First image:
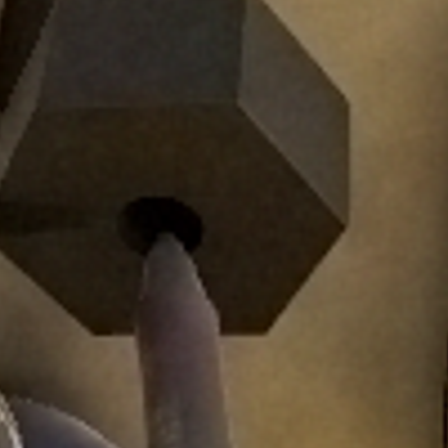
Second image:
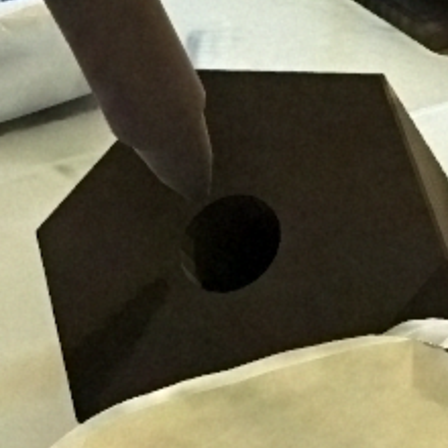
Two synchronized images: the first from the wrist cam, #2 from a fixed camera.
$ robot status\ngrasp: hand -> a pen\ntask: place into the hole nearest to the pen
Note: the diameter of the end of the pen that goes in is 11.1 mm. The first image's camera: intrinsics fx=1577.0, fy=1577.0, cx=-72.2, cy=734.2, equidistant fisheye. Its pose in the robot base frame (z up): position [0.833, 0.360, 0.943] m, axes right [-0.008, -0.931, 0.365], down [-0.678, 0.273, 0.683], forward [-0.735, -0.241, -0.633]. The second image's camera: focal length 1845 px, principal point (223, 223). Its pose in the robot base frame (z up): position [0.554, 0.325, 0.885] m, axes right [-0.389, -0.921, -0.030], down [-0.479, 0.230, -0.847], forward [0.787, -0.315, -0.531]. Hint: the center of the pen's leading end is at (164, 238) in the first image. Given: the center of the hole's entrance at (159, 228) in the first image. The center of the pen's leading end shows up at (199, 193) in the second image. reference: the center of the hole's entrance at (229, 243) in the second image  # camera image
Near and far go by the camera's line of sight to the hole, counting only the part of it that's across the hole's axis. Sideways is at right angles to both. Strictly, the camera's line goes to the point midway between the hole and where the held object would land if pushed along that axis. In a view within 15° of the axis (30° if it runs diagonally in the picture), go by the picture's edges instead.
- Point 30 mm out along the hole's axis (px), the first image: (139, 385)
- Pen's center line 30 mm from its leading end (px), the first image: (184, 396)
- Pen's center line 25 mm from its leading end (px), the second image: (131, 55)
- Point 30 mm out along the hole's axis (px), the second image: (119, 118)
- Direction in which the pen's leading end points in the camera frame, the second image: [0.28, 0.57, 0.77]
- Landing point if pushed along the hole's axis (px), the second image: (218, 215)
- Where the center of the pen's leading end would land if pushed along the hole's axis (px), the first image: (168, 209)
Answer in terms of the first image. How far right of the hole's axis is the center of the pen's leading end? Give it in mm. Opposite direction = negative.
0.9
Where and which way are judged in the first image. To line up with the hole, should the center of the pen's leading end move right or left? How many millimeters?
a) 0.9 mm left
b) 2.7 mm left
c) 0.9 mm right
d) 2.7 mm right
a
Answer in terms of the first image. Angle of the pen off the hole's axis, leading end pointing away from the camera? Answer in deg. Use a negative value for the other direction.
3
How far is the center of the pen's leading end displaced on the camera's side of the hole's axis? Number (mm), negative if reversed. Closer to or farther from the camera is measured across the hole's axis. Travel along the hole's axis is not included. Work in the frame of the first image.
4.1
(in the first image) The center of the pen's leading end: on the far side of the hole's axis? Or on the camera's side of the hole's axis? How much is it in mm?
Camera's side, 4.1 mm
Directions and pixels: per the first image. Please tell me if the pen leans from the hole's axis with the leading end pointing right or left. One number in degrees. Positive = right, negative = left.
-9
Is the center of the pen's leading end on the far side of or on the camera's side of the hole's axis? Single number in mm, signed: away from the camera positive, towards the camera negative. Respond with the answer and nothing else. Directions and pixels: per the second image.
4.0
